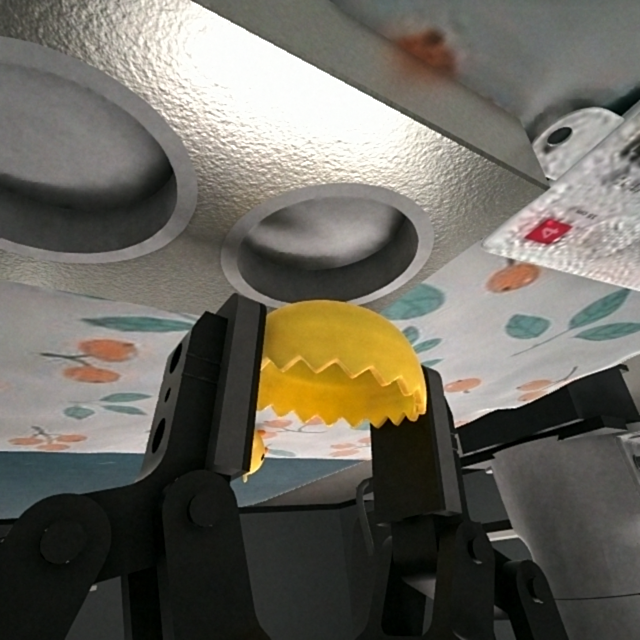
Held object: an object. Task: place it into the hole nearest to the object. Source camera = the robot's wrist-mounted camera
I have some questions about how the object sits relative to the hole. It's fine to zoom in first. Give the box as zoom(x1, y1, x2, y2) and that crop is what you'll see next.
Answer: zoom(200, 150, 500, 450)
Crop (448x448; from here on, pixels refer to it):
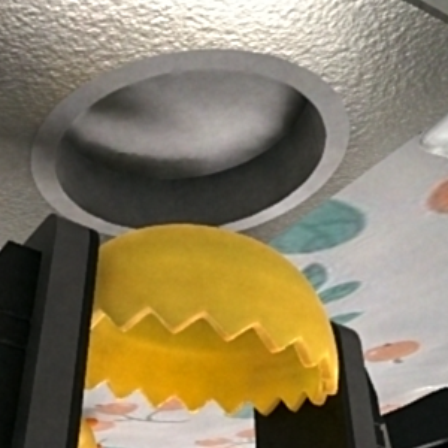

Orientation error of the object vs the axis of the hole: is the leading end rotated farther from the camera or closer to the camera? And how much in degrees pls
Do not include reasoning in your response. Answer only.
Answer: 1° closer

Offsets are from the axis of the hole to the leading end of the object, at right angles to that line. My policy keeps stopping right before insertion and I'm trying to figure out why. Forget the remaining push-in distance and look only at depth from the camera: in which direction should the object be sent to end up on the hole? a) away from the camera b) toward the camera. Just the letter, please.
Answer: b

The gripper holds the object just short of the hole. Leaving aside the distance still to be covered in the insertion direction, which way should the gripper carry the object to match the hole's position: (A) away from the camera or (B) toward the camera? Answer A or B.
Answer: B

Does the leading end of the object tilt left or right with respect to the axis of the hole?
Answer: right

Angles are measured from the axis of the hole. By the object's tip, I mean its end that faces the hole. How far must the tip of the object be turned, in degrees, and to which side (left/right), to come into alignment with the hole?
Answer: 13 degrees, left

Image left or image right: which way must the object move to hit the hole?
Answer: Image right

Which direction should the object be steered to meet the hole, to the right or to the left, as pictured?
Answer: It should be steered to the right.
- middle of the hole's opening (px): [191, 163]
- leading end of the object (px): [199, 257]
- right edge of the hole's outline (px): [326, 144]
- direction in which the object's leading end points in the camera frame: [0.12, -0.90, 0.43]

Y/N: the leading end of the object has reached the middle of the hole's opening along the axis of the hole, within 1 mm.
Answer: no
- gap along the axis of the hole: 15.6 mm
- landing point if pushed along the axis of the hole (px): [188, 181]
